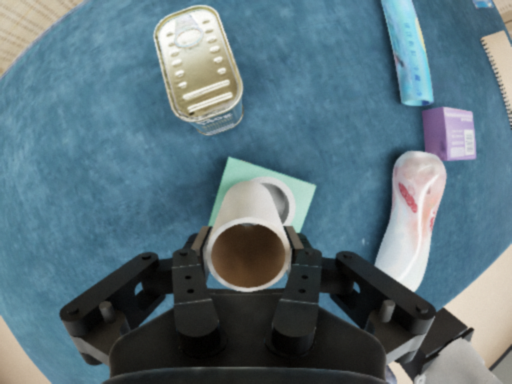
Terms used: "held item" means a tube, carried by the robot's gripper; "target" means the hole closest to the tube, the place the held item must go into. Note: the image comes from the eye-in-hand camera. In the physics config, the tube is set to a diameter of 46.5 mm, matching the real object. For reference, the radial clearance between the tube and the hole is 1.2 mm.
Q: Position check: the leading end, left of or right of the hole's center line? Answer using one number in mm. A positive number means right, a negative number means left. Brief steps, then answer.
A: Leading end at (248, 205), hole at (264, 208)
Gap along the axis ≈ 6.2 mm
Pushed straight in, it lands at (247, 204)
Its miss has a component of 16.5 px left
Scale that way ≈ 1.06 px/mm
Offset = 16.5 / 1.06 = 15.6 mm
So: -15.6
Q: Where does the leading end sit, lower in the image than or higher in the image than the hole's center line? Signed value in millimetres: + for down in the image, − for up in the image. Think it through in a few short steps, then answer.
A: Leading end at (248, 205), hole at (264, 208)
Gap along the axis ≈ 6.2 mm
Pushed straight in, it lands at (247, 204)
Its miss has a component of 4.3 px up in the image
Scale that way ≈ 1.04 px/mm
Offset = 4.3 / 1.04 = 4.1 mm
So: -4.1
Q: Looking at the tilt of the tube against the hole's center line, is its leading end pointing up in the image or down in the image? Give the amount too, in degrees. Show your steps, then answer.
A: Leading end at (248, 205)
50 mm back along its center line: (248, 226)
If it were straight, that would be at (249, 220)
The difference has a component of 6.1 px down in the image
At about 1.35 px/mm, that's 6.1 / 1.35 = 4.5 mm
Its tail end leans asin(4.5 / 50) = 5° that way, so its leading end points up in the image
So: 5 degrees up
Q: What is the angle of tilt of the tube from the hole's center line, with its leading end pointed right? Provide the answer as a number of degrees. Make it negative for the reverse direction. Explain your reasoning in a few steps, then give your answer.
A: Leading end at (248, 205)
50 mm back along its center line: (248, 226)
If it were straight, that would be at (249, 220)
The difference has a component of 1.7 px left
At about 1.41 px/mm, that's 1.7 / 1.41 = 1.2 mm
Its tail end leans asin(1.2 / 50) = 1° that way, so its leading end points right
So: +1
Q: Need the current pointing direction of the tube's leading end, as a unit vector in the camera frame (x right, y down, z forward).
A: [-0.03, -0.23, 0.97]
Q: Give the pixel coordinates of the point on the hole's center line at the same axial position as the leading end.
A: (264, 210)
